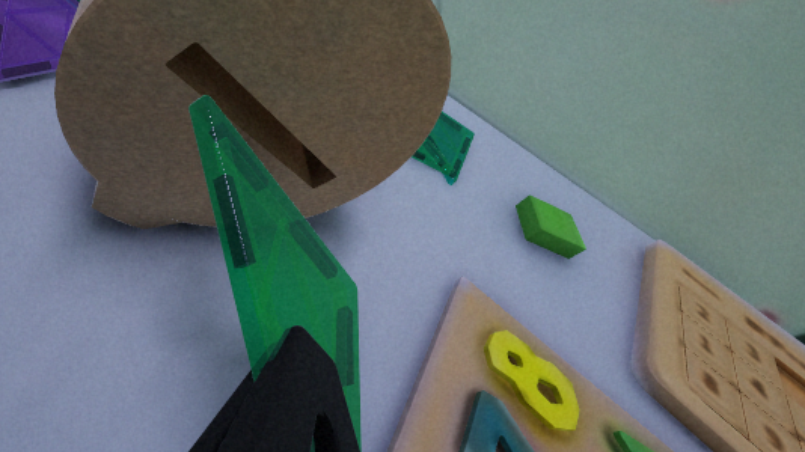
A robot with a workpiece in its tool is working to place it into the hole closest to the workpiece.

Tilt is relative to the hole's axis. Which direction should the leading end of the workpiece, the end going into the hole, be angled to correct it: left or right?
left
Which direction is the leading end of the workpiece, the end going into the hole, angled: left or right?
right
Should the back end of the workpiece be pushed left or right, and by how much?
Right, 15°
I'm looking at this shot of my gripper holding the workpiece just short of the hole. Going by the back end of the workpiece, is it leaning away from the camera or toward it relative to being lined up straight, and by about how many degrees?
Toward the camera, 24°
